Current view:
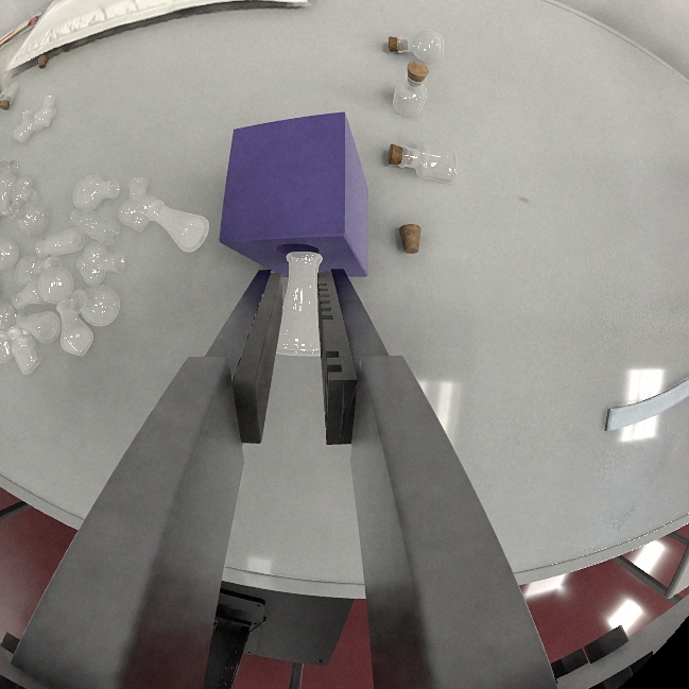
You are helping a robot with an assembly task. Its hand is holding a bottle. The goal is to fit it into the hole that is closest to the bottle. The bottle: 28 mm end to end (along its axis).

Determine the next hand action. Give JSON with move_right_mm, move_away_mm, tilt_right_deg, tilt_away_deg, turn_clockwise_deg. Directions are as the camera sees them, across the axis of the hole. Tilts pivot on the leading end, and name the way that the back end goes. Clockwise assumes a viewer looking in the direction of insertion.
{"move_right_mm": -2.2, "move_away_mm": -4.0, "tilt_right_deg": 0, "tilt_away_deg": 0, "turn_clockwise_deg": 0}

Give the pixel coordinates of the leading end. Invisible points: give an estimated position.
[304, 255]

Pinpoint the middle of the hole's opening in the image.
[297, 249]

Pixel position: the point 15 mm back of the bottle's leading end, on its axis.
[302, 307]

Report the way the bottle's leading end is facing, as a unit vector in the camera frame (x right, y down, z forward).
[0.05, -0.99, 0.10]

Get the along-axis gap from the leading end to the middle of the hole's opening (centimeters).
0.03

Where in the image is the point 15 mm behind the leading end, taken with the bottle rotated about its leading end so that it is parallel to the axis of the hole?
[301, 307]

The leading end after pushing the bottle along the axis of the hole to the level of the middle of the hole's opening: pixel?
[304, 253]

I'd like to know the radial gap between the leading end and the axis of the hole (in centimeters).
0.45
